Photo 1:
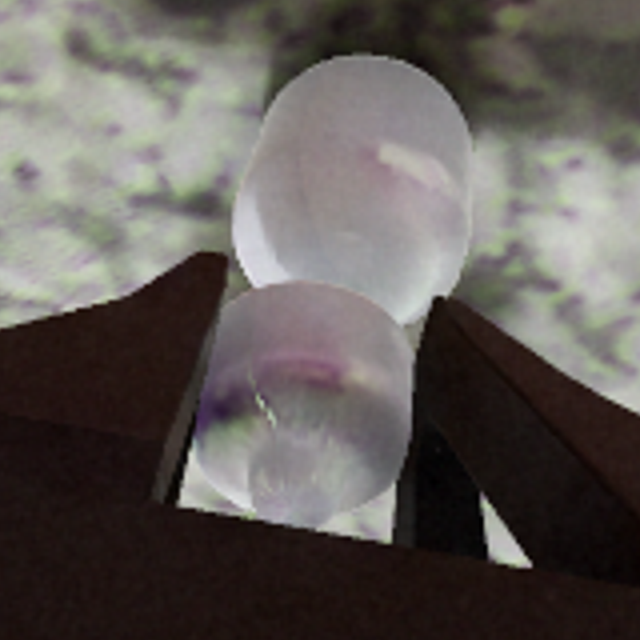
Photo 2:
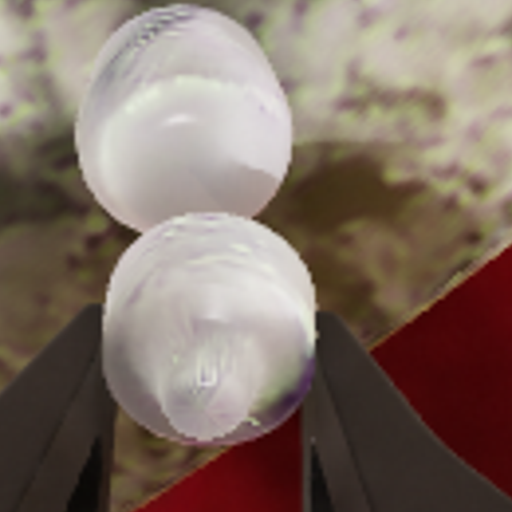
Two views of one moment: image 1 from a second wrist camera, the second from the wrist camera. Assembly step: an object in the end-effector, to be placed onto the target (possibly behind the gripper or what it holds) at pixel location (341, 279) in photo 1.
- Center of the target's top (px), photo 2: (186, 165)
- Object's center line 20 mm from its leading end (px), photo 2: (205, 404)
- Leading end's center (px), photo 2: (211, 301)
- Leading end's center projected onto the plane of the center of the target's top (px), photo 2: (203, 215)
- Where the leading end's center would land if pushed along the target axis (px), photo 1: (334, 230)
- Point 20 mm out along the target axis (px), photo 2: (190, 235)

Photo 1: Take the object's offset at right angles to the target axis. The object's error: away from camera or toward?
Toward the camera.

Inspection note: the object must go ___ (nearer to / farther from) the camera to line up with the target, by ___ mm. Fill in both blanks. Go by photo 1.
Farther from, 7 mm
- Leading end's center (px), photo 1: (307, 358)

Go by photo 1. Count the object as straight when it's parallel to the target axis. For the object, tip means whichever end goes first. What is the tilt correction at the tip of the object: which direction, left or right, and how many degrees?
Right, 4.6°
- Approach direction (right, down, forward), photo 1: [0.10, -0.55, 0.83]
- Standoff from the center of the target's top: 22 mm
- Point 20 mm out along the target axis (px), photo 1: (318, 394)

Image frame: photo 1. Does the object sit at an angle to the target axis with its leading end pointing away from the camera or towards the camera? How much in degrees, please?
Towards, 0.5°
